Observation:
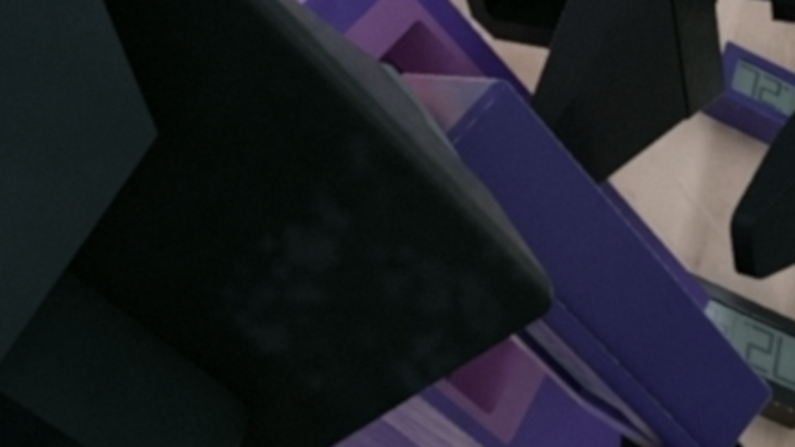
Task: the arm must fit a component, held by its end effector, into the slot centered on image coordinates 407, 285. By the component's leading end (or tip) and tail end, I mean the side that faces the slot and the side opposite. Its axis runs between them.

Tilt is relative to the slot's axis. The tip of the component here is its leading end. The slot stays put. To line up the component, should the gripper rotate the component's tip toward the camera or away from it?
Rotate the tip 9° toward the camera.
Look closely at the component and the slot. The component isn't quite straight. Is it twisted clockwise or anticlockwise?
clockwise
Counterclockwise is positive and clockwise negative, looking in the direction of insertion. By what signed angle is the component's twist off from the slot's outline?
-2°
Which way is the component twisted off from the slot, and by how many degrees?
Clockwise, 2°
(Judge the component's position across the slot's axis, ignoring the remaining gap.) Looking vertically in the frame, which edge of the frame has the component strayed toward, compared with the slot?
The top edge
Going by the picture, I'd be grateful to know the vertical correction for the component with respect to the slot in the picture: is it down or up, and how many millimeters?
Down, 5.9 mm
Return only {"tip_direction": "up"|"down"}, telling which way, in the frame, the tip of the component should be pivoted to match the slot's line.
{"tip_direction": "down"}
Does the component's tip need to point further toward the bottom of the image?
Yes
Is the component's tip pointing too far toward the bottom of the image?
No
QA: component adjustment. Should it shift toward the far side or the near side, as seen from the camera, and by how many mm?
Far side, 9.6 mm
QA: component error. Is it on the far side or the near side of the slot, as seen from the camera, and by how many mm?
Near side, 9.6 mm
